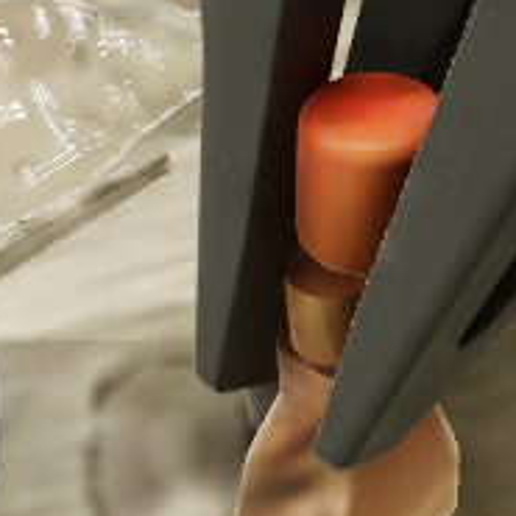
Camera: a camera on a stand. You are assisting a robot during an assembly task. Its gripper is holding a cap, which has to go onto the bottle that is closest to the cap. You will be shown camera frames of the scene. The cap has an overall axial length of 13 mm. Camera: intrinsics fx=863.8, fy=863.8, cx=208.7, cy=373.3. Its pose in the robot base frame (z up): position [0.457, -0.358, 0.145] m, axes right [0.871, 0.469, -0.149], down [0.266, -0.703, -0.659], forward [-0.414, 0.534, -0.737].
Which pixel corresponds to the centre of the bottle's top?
x=332, y=264

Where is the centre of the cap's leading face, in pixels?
x=363, y=232

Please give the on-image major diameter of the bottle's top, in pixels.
99

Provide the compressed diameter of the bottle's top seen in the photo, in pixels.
65

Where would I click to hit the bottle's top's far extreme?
x=331, y=232

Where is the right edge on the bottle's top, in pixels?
x=382, y=261

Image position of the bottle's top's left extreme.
x=282, y=267

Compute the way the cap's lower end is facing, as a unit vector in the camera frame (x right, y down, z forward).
[0.08, 0.61, 0.79]

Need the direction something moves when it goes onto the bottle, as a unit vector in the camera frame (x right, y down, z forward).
[0.15, 0.66, 0.74]

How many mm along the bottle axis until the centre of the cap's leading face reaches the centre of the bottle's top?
3.0 mm

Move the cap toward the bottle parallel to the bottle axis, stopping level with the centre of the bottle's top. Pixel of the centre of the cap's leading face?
x=364, y=256

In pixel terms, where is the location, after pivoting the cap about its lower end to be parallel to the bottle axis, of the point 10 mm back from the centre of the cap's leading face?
x=361, y=138

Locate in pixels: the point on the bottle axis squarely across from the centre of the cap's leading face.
x=330, y=239

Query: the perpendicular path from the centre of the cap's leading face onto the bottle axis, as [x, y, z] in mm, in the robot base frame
[-2.5, -2.0, 0.0]

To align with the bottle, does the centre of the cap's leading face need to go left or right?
Left

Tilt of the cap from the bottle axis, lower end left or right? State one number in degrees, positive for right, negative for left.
-4

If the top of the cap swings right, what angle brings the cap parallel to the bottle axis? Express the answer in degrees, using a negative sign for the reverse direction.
-4

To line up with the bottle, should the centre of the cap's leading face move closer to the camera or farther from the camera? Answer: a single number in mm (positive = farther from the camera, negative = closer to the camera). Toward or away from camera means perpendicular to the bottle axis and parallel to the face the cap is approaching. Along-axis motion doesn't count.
-0.8

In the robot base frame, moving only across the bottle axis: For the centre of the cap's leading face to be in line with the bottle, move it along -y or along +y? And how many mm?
2.0 mm -y

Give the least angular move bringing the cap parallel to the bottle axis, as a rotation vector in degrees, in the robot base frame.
[-2, -5, 0]

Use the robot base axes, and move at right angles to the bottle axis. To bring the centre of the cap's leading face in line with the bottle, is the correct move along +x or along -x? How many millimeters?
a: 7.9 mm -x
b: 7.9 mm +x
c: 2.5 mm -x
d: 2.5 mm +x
c

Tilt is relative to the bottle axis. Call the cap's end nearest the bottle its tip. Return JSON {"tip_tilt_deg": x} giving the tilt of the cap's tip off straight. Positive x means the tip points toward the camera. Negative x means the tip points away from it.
{"tip_tilt_deg": -4}

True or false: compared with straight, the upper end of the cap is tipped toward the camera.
True
